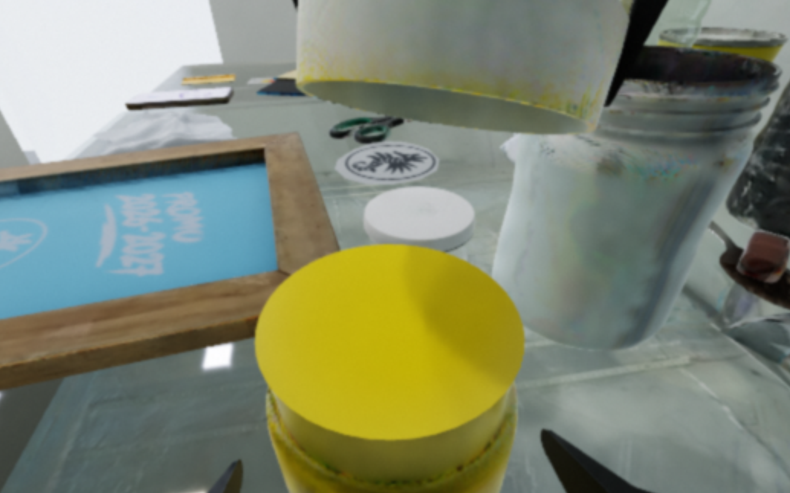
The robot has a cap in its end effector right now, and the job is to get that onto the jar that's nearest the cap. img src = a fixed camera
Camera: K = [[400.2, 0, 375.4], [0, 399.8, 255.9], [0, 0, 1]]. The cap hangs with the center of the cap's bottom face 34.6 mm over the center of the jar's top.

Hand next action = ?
Tilt the cap's back end 8 deg left and 21 deg closer to the camera, pivoting on its leading end. Shift the cap 9.2 mm left and 23.3 mm closer to the camera. Then guide it straight on.
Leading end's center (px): [439, 112]
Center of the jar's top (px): [388, 316]
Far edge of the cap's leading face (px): [427, 122]
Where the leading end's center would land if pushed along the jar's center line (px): [430, 253]
